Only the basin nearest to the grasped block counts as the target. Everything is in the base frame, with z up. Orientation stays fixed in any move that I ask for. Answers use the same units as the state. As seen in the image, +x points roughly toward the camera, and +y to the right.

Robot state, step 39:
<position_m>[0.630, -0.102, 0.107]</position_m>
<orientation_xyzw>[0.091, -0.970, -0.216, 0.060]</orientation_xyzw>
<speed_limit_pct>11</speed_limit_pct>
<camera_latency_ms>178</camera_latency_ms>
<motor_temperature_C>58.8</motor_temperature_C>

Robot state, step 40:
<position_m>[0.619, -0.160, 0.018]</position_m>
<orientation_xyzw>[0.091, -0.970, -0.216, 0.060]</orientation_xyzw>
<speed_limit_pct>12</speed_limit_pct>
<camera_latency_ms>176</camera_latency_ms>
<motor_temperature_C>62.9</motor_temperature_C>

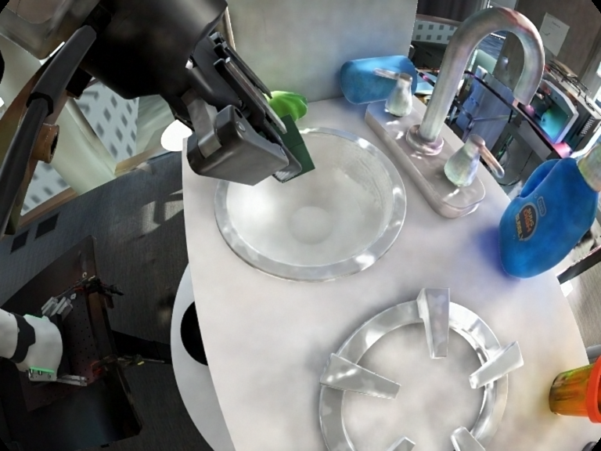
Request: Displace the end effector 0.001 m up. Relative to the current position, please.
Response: [0.000, 0.000, 0.001]
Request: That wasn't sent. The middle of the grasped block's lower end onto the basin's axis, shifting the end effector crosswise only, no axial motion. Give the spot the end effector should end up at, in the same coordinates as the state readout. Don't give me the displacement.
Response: [0.643, -0.147, 0.018]
